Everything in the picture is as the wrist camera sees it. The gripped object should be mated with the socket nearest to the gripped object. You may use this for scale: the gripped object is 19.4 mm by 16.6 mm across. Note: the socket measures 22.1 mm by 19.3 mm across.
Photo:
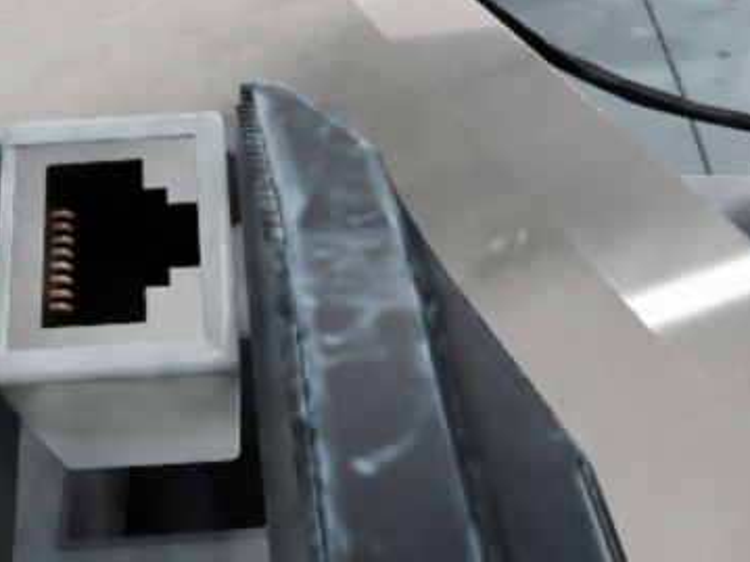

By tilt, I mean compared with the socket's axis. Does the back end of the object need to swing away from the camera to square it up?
Yes
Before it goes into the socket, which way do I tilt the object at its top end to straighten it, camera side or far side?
Far side
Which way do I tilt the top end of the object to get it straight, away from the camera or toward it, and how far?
Away from the camera, 27 degrees
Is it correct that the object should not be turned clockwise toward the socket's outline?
No
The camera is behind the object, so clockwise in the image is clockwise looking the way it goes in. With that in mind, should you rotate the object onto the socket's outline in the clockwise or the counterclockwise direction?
Rotate it in the clockwise direction.
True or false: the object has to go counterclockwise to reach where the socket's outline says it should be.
False.
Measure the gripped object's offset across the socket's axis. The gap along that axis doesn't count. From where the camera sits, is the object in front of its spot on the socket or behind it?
behind
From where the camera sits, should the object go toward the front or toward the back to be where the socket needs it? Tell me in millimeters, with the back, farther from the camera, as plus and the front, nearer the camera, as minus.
-3 mm
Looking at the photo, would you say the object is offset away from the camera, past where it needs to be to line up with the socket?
Yes
